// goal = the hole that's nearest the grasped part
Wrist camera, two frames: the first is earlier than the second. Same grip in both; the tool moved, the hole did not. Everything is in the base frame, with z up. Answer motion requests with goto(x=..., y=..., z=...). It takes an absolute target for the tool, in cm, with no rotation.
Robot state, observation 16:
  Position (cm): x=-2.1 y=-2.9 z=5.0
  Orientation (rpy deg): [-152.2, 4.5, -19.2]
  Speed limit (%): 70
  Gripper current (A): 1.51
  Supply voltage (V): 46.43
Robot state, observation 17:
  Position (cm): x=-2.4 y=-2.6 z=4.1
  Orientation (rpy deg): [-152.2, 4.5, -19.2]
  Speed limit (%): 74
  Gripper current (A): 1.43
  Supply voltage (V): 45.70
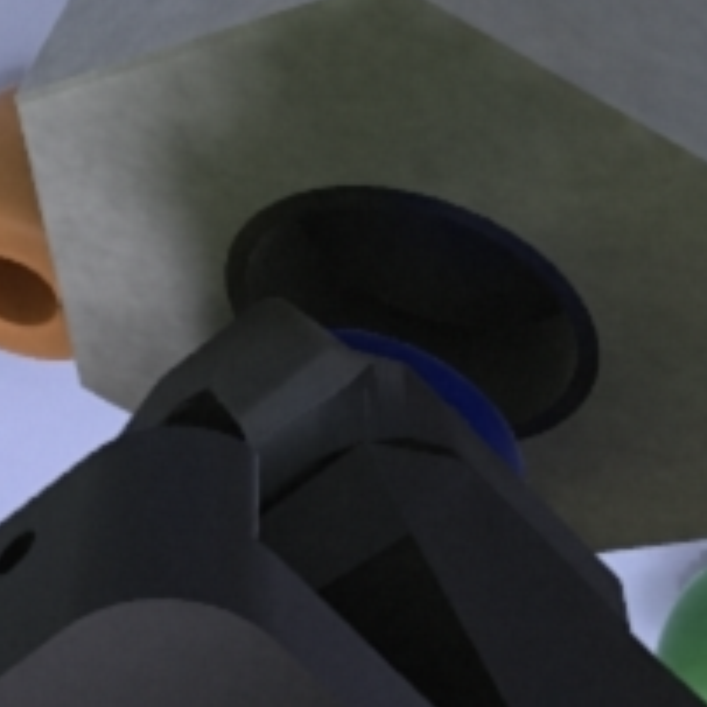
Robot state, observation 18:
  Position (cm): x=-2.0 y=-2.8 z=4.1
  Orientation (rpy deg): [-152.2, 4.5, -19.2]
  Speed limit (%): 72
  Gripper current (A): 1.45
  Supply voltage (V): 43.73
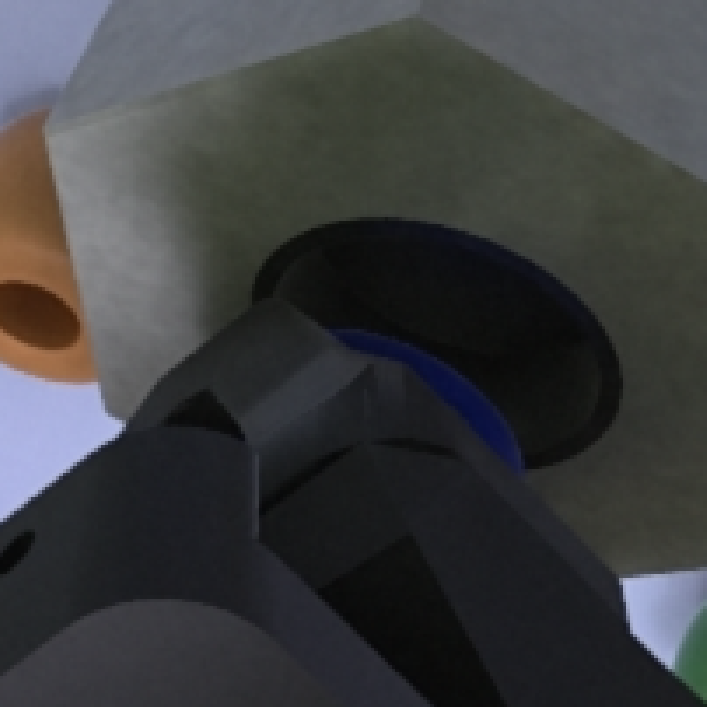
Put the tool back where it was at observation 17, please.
goto(x=-2.4, y=-2.6, z=4.1)
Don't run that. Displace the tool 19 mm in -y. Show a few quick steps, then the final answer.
Now at x=-2.0 y=-2.8 z=4.1
Move by x=0.0 y=-1.9 z=0.0
x: -2.0 + 0.0 = -2.0
y: -2.8 - 1.9 = -4.7
z: 4.1 + 0.0 = 4.1
So: goto(x=-2.0, y=-4.7, z=4.1)
